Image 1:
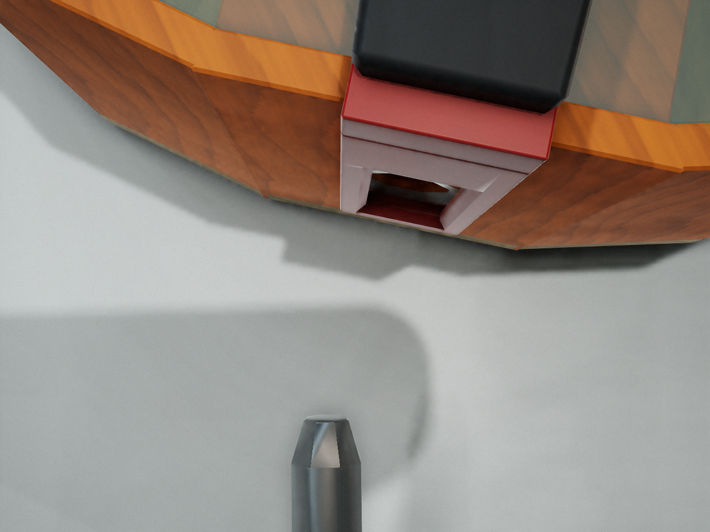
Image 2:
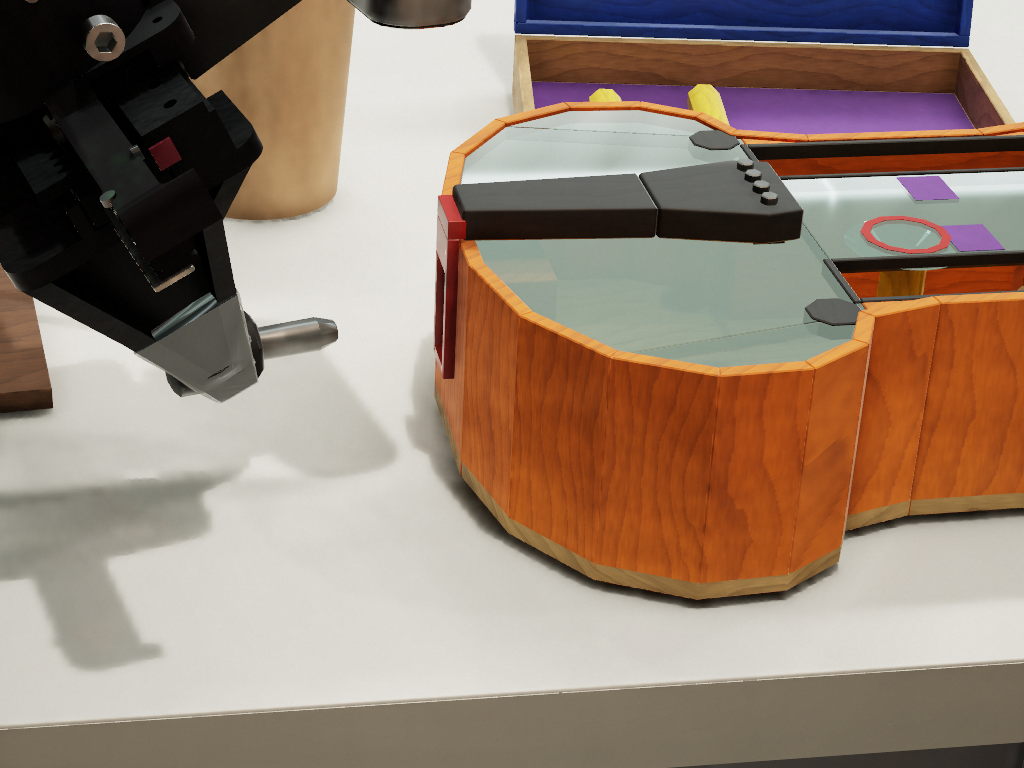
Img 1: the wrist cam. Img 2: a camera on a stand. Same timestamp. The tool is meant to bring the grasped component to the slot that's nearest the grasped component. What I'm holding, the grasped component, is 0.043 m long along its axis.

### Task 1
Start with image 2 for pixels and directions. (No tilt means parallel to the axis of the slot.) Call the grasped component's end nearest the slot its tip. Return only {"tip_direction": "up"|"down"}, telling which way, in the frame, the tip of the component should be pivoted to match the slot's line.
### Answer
{"tip_direction": "down"}
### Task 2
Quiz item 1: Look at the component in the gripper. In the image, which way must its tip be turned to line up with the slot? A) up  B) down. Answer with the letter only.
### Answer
B
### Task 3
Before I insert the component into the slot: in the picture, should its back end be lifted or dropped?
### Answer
Lifted
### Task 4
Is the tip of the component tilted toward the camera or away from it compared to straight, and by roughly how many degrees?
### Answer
Away from the camera, 10.1°
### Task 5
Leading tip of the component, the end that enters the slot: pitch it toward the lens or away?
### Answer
Toward the lens
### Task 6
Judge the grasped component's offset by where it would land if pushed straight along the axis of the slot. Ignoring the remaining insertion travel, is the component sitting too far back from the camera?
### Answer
Yes.
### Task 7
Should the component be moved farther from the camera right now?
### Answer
No
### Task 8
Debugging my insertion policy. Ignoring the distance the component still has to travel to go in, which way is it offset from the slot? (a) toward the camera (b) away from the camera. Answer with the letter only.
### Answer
b
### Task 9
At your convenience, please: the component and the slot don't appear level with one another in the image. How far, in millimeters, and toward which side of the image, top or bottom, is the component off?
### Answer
Toward the bottom, 3.9 mm
